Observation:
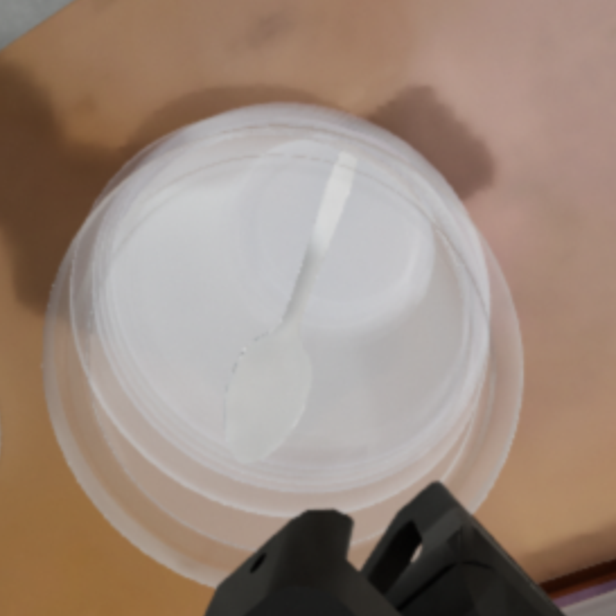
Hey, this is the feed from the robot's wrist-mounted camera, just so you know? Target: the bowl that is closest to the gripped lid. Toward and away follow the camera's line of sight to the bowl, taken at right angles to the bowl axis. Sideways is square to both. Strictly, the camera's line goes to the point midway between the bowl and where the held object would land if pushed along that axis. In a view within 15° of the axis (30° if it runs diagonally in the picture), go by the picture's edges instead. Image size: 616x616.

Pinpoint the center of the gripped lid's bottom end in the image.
(282, 359)
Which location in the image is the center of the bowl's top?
(268, 330)
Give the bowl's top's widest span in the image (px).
433
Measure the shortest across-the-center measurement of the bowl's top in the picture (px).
384
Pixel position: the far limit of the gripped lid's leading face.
(168, 545)
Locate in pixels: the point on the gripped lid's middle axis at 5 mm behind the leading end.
(278, 367)
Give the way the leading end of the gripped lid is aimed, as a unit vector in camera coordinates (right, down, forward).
[0.06, -0.08, 0.99]
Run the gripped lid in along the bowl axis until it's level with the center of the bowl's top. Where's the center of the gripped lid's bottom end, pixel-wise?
(293, 341)
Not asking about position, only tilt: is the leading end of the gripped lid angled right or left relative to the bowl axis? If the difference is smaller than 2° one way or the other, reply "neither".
neither
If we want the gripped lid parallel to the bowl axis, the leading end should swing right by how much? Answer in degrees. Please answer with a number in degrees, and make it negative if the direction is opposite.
+1
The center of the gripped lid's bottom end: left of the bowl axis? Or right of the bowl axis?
right
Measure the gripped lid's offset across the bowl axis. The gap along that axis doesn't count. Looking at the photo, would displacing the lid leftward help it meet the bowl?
Yes
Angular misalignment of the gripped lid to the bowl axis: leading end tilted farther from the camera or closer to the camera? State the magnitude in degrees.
9° farther
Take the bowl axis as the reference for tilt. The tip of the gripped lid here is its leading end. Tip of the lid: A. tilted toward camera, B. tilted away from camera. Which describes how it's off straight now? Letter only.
B
